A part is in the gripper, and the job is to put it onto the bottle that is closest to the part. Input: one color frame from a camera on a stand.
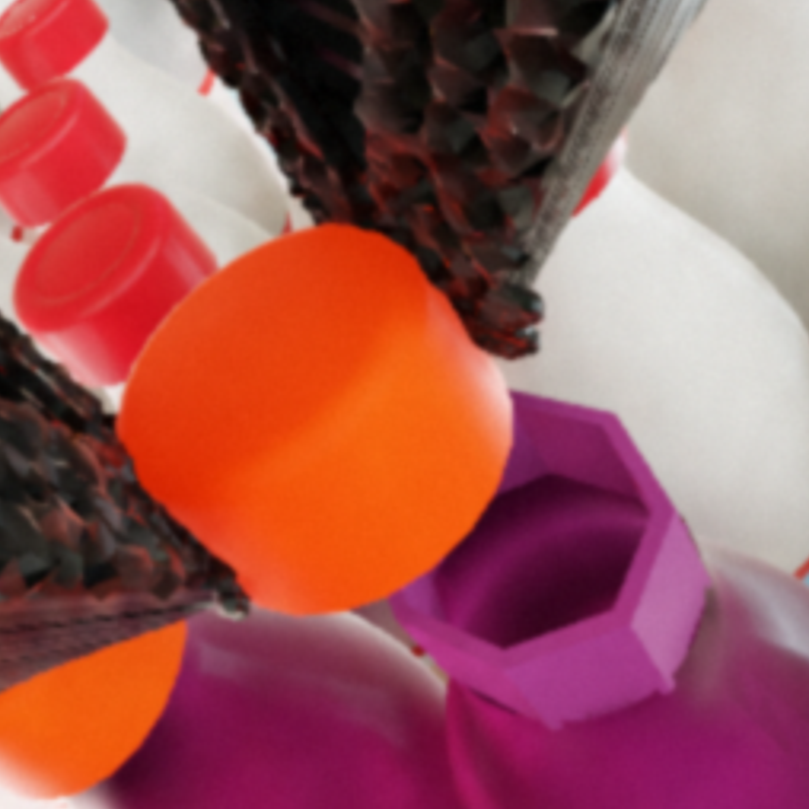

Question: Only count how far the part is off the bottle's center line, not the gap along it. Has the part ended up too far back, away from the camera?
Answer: Yes
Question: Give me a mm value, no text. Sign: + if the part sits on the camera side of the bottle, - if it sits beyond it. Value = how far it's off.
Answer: -9.6
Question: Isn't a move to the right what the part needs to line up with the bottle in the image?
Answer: Yes
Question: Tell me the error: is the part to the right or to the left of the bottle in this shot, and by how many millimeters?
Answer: To the left, 7.7 millimeters
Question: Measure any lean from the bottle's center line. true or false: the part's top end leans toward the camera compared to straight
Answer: false
